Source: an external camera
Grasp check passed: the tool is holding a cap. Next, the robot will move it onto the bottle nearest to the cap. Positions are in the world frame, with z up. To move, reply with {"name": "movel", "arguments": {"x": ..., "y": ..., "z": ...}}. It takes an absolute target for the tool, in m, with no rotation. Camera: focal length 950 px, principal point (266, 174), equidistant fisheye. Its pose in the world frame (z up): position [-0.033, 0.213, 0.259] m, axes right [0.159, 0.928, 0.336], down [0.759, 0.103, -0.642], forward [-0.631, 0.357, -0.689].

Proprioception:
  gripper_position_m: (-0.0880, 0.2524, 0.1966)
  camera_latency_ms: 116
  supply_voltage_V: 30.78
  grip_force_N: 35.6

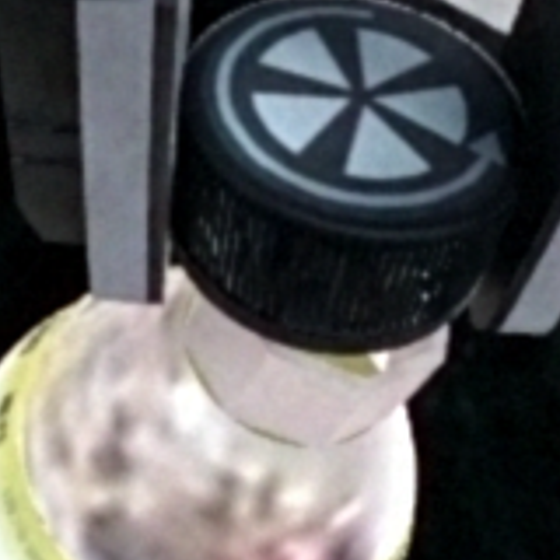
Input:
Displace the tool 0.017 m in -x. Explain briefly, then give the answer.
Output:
Now at (-0.0880, 0.2524, 0.1966)
Move by (-0.0170, 0.0000, 0.0000)
x: -0.0880 - 0.0170 = -0.1050
y: 0.2524 + 0.0000 = 0.2524
z: 0.1966 + 0.0000 = 0.1966
Answer: {"name": "movel", "arguments": {"x": -0.1050, "y": 0.2524, "z": 0.1966}}
